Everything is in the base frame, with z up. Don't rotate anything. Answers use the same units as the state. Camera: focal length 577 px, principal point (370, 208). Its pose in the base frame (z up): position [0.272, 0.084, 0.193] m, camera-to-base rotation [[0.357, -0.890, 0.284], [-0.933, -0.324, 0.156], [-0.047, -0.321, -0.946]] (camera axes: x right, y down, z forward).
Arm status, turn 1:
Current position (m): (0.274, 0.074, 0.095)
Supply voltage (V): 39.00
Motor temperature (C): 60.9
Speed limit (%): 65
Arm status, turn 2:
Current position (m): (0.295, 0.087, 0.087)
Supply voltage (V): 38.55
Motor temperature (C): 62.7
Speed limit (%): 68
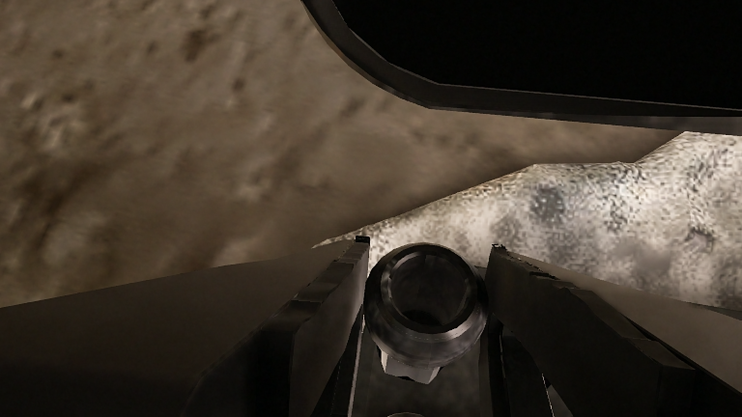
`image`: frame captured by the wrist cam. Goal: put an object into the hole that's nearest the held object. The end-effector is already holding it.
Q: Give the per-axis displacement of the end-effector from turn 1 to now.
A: (0.021, 0.013, -0.008)
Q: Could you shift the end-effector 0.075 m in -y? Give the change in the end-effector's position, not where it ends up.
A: (0.000, -0.075, 0.000)
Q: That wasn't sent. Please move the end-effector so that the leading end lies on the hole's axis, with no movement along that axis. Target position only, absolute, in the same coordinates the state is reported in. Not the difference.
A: (0.298, 0.087, 0.087)
